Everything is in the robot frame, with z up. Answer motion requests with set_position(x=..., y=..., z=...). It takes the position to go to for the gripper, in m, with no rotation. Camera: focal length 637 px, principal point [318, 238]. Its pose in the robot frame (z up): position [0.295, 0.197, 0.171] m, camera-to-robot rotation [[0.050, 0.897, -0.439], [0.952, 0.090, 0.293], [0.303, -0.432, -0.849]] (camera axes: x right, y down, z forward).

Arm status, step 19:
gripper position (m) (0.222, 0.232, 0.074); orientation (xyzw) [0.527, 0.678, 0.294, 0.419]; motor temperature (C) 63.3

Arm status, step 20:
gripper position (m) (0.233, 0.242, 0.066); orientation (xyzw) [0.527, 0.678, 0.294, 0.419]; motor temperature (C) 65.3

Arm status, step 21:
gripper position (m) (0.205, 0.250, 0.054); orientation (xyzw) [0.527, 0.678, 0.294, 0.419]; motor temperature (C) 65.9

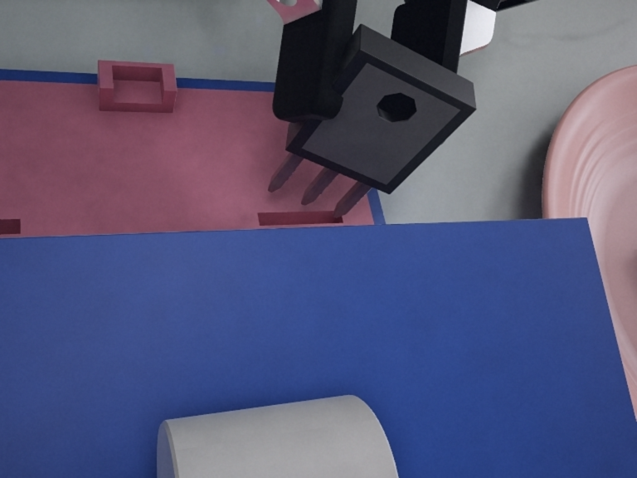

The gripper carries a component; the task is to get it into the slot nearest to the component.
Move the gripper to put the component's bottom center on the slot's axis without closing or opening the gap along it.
set_position(x=0.206, y=0.251, z=0.054)
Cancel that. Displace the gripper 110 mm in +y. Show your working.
Now at (0.205, 0.250, 0.054)
Move by (0.000, 0.110, 0.000)
x: 0.205 + 0.000 = 0.205
y: 0.250 + 0.110 = 0.360
z: 0.054 + 0.000 = 0.054
Answer: set_position(x=0.205, y=0.360, z=0.054)
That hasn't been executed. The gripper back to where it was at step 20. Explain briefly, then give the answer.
Now at (0.205, 0.250, 0.054)
Move by (0.028, -0.008, 0.012)
x: 0.205 + 0.028 = 0.233
y: 0.250 - 0.008 = 0.242
z: 0.054 + 0.012 = 0.066
Answer: set_position(x=0.233, y=0.242, z=0.066)
